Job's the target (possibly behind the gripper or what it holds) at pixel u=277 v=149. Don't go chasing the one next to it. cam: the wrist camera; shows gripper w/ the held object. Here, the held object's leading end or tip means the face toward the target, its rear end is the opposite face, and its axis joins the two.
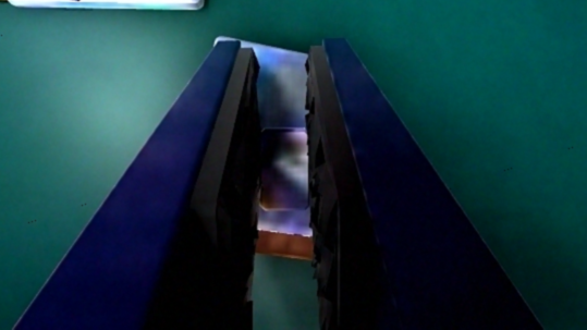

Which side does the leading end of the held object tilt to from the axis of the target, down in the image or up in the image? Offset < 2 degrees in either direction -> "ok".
Up
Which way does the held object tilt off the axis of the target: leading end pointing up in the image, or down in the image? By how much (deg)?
Up, 7 degrees
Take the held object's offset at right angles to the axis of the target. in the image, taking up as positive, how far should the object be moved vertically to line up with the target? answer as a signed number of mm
+3.1 mm
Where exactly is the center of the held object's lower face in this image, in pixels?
[284, 167]
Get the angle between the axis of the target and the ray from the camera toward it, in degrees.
2 degrees
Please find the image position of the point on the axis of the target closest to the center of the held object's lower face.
[279, 149]
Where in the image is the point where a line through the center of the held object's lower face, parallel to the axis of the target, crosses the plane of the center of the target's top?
[282, 165]
